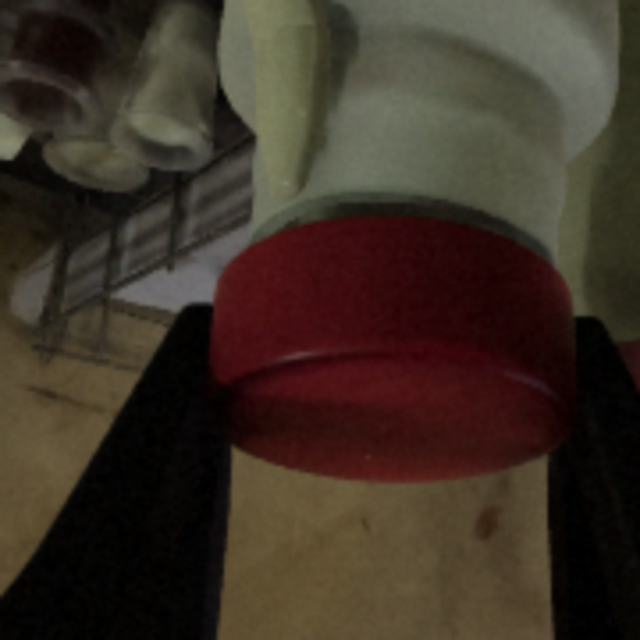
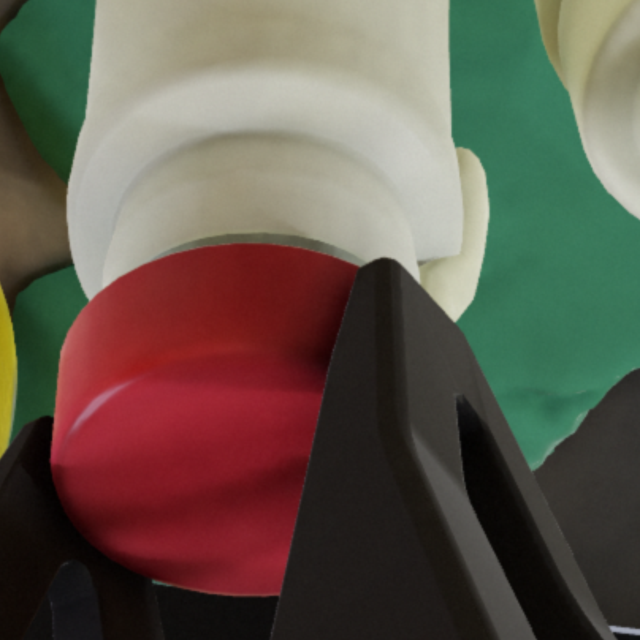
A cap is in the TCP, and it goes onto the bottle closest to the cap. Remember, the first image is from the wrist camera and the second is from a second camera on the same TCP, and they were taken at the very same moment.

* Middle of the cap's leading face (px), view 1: (396, 315)
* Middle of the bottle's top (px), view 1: (397, 269)
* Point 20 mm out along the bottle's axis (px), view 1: (381, 449)
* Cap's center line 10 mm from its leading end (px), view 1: (393, 400)
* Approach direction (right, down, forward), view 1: [0.06, -0.96, 0.29]
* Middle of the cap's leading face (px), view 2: (251, 381)
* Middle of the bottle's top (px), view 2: (265, 362)
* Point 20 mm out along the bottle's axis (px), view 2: (259, 499)
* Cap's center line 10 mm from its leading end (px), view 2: (250, 458)
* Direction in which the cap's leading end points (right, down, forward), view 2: [-0.01, -0.74, 0.68]
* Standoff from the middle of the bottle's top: 5 mm
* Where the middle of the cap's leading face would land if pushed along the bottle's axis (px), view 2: (253, 352)
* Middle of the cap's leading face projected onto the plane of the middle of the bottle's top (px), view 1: (399, 276)

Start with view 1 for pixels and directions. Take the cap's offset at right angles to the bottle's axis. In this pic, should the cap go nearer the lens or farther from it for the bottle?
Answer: Nearer

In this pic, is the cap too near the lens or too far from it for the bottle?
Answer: Too far

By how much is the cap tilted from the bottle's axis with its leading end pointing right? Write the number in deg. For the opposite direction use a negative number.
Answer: -3.0

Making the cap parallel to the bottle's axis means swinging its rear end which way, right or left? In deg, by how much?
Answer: Left, 3.0 degrees

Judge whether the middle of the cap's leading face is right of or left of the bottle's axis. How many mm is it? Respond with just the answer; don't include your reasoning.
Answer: 0 mm

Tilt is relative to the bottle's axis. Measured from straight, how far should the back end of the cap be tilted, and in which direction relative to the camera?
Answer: 6.8°, away from the camera
